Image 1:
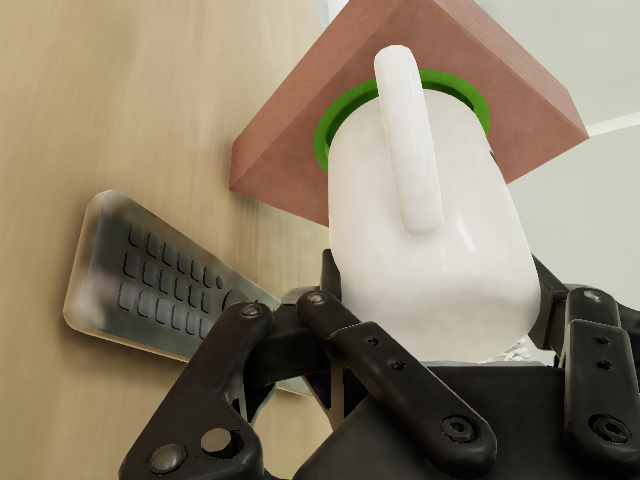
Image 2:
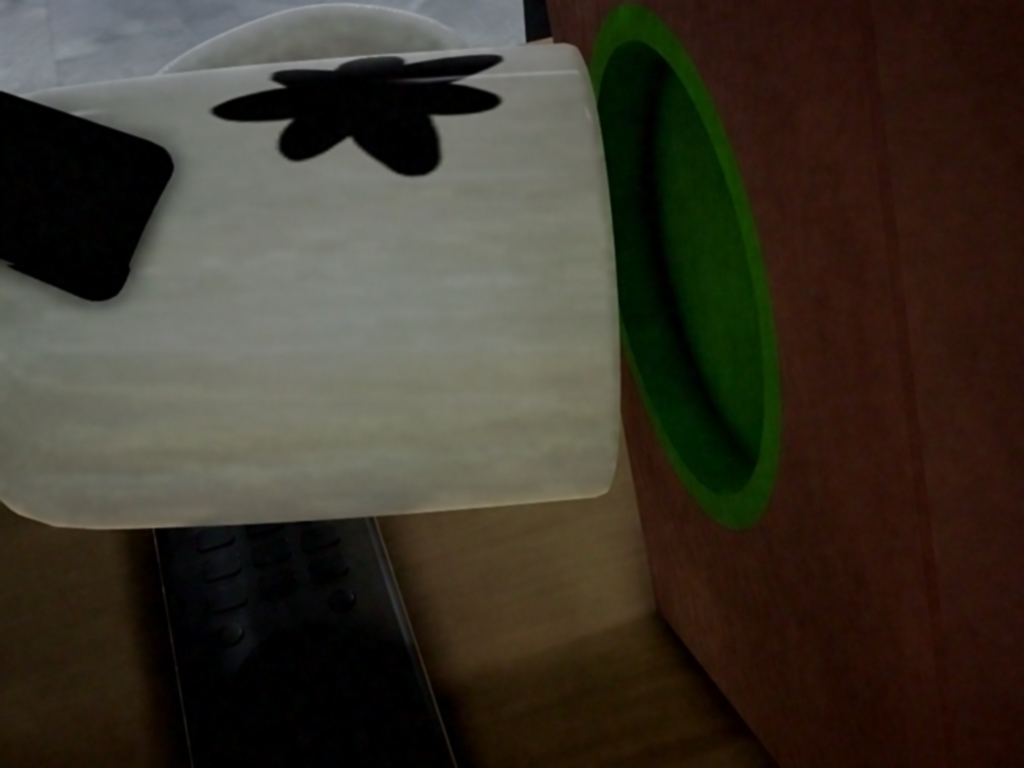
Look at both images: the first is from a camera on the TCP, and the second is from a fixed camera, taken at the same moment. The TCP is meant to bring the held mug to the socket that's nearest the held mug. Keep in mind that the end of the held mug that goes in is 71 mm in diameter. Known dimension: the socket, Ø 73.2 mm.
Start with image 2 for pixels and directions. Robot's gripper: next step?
Tilt the held mug's tail end 9° down in the image and 7° closer to the camera, pivoting on its leading end. Shift the held mug 3.0 mm down in the image and 1.4 mm closer to the camera. Then push it straight in.
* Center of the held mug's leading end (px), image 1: [404, 157]
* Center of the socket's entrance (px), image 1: [399, 142]
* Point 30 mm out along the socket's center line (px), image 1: [408, 192]
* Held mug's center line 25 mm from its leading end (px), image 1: [411, 194]
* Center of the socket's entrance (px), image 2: [668, 273]
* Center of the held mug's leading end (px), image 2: [588, 273]
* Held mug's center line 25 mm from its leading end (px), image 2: [431, 285]
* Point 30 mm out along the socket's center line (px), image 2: [487, 316]
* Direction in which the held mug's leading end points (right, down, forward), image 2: [1.00, -0.08, 0.04]
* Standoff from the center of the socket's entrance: 12.3 mm
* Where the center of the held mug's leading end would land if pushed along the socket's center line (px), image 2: [661, 255]
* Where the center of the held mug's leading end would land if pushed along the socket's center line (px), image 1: [401, 137]
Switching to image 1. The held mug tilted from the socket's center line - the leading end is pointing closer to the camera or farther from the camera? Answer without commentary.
Farther
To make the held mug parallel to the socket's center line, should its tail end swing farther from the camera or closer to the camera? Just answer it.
Farther
